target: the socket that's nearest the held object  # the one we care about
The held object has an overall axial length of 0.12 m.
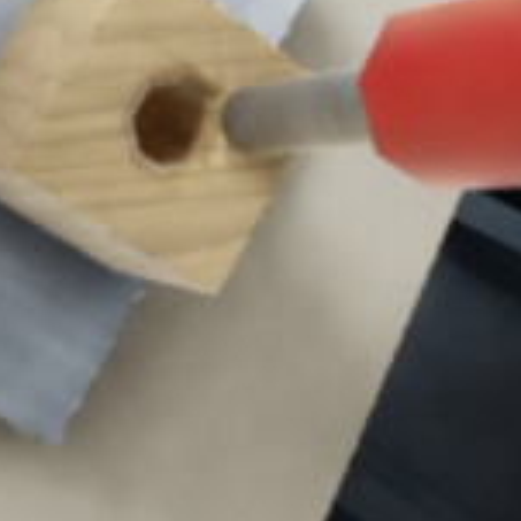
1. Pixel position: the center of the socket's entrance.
[179, 125]

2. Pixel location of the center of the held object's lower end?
[249, 121]

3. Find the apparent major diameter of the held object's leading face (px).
70

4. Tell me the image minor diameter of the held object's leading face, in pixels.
61

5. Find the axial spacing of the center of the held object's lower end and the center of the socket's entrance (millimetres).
0.6

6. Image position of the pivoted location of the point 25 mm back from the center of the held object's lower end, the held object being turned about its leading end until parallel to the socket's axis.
[349, 123]

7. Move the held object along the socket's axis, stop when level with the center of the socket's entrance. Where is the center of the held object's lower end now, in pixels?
[247, 121]

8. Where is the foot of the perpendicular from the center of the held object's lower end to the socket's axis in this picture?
[181, 126]

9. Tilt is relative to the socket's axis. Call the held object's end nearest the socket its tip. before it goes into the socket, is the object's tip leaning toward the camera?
yes

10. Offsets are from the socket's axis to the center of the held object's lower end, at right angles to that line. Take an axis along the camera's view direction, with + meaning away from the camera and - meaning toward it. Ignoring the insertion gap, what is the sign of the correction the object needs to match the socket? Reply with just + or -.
-

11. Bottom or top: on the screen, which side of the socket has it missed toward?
top

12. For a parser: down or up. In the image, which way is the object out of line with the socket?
up
